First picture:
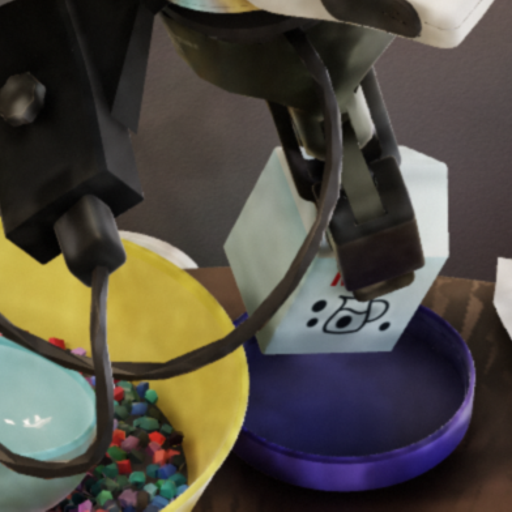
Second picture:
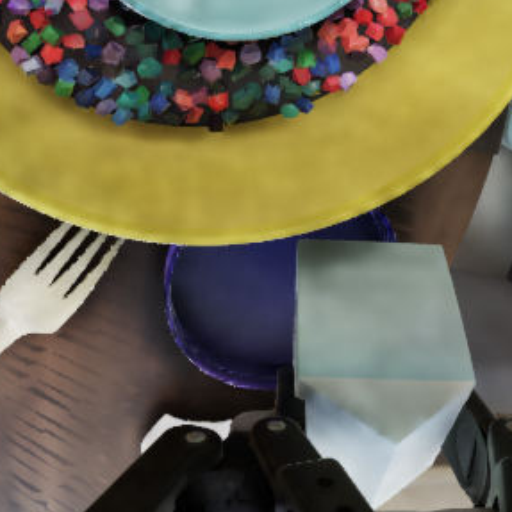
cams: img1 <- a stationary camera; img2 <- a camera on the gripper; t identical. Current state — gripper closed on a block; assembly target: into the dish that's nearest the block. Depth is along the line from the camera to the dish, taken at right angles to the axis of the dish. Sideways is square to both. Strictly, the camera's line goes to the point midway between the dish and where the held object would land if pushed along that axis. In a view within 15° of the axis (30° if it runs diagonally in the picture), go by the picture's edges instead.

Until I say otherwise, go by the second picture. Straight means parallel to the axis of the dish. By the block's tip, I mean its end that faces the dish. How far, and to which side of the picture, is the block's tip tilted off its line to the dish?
21° to the right

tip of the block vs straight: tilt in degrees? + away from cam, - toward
-7°

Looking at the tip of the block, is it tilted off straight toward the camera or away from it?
Toward

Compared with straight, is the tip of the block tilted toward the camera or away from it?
The tip is tilted 7° toward the camera.

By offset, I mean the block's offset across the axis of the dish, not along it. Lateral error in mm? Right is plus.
23.1 mm
